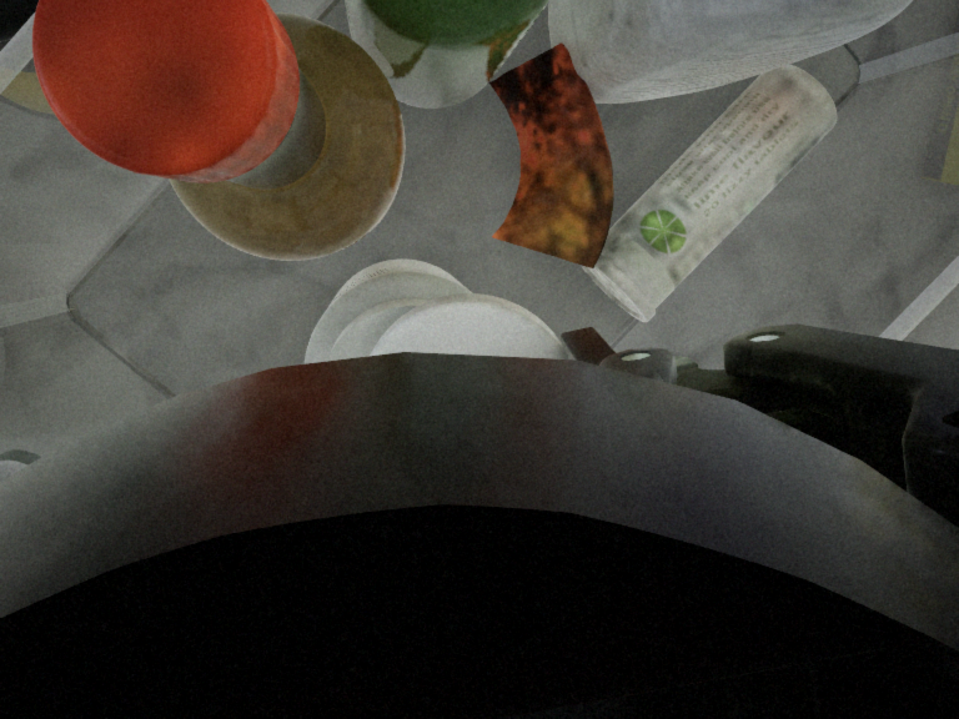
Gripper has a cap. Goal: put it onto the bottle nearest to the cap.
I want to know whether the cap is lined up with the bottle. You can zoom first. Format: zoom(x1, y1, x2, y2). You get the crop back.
zoom(140, 100, 700, 660)
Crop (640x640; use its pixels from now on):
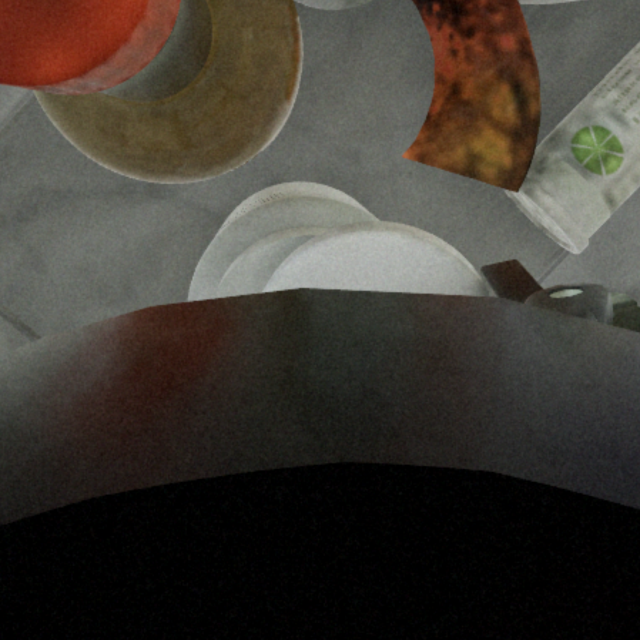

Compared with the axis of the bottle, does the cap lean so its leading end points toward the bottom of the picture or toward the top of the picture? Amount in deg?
Up, 0.8°

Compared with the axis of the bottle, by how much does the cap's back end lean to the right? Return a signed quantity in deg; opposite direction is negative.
-6.2

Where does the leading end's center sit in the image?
[376, 342]

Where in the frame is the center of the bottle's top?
[310, 339]

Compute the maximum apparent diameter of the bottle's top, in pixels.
212 px

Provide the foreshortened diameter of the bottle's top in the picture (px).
203 px

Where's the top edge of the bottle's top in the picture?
[309, 234]

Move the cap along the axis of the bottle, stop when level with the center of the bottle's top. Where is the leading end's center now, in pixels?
[374, 338]

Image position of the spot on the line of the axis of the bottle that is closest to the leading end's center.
[311, 343]
